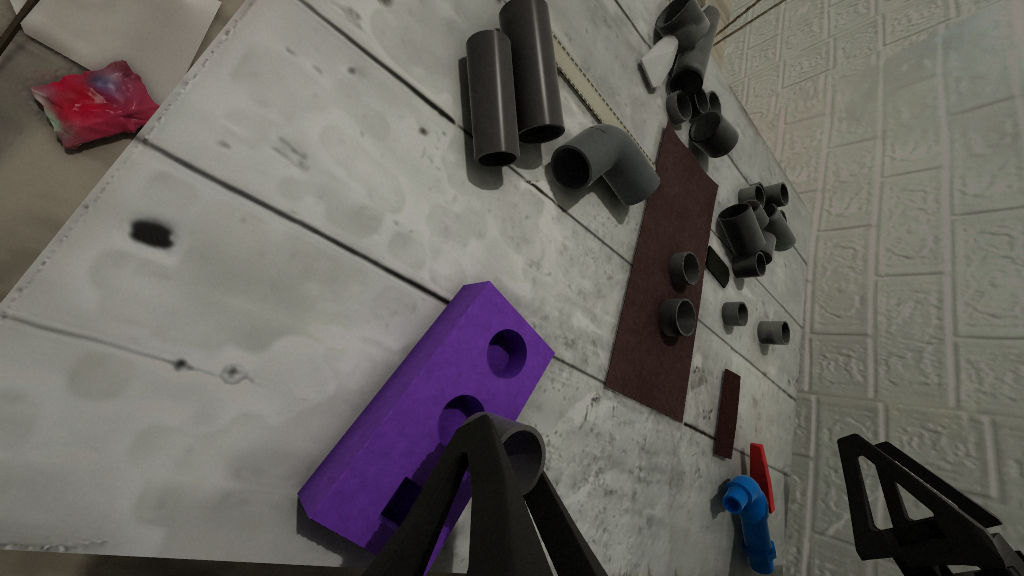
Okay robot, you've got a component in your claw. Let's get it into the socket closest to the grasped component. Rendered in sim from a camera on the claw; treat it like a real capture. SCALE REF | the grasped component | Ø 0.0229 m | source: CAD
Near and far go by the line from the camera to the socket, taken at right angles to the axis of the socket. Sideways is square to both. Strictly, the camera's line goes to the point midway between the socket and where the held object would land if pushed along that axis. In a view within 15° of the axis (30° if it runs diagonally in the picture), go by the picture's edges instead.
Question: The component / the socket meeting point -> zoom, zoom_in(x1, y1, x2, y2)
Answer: zoom_in(390, 360, 550, 520)
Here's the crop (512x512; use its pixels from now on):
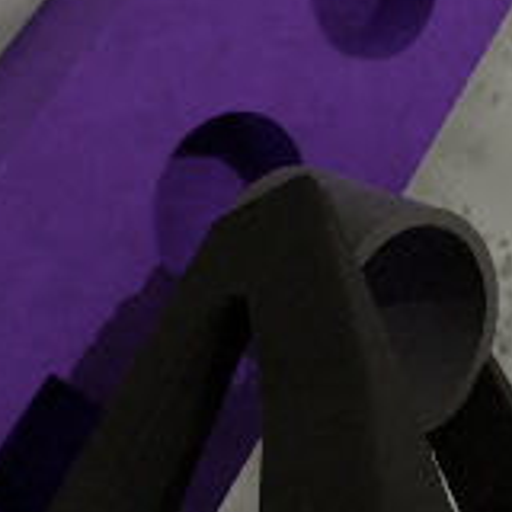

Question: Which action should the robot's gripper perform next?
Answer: Move the component 0.42 cm toward the top of the picture and 0.28 cm to the far side. Then slide it straight in.

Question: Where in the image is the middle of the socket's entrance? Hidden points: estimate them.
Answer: (232, 201)

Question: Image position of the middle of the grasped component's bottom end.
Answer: (290, 264)

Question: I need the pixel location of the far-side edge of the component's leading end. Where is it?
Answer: (359, 293)

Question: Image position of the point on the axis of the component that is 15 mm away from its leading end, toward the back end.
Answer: (364, 298)

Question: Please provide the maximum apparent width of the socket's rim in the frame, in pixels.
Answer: 187

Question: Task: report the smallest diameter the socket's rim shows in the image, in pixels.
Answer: 147

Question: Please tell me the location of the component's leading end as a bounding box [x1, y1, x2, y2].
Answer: [204, 165, 368, 367]

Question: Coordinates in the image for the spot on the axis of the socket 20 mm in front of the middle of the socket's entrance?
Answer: (314, 234)

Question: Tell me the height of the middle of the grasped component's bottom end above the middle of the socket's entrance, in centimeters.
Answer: 2.15

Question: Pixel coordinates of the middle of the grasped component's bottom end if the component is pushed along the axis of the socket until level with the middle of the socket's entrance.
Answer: (203, 225)
